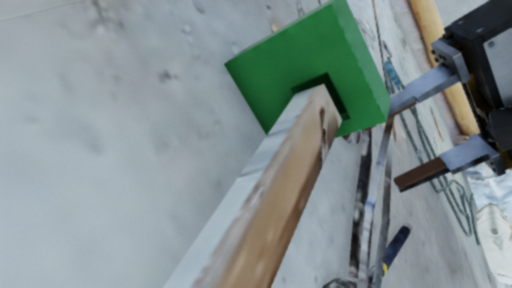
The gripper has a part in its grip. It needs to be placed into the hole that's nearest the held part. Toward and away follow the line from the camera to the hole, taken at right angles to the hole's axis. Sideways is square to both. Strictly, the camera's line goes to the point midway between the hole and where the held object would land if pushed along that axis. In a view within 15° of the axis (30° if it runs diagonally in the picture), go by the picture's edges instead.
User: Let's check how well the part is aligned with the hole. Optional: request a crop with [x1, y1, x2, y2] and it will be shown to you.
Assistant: [230, 40, 400, 210]
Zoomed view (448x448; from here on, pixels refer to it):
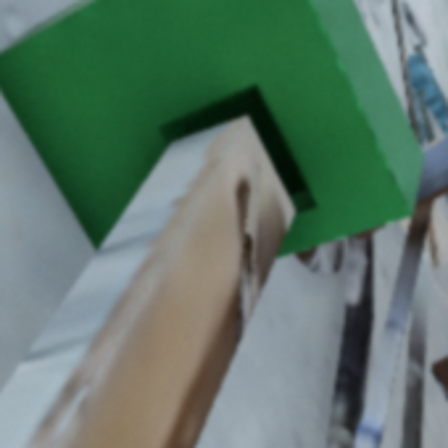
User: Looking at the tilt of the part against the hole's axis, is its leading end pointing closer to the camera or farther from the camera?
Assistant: Closer
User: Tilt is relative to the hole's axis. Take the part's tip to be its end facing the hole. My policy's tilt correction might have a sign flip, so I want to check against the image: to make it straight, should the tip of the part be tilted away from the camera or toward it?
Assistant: The tip should be tilted away from the camera.
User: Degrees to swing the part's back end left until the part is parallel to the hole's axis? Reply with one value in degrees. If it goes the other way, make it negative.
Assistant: -1.4
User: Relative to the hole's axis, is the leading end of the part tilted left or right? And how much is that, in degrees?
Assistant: 1.4 degrees right
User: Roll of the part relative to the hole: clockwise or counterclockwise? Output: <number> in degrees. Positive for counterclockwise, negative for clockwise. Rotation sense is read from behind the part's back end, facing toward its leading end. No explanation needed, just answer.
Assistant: -1.9
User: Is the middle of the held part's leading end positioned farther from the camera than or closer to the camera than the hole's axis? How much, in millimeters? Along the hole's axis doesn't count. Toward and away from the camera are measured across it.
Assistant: 1.8 mm farther
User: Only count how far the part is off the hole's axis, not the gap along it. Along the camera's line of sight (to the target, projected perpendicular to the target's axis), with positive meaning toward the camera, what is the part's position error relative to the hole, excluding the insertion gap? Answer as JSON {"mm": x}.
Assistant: {"mm": -1.8}
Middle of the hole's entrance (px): (236, 166)
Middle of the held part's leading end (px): (234, 175)
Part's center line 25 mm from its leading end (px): (199, 231)
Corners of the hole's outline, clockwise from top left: (157, 127), (256, 83), (318, 206), (219, 240)
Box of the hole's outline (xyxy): [157, 83, 318, 240]
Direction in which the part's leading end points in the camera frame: [0.43, -0.56, 0.71]
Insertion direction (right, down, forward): [0.38, -0.51, 0.77]
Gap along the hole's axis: 1.1 mm
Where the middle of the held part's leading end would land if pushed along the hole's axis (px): (235, 173)
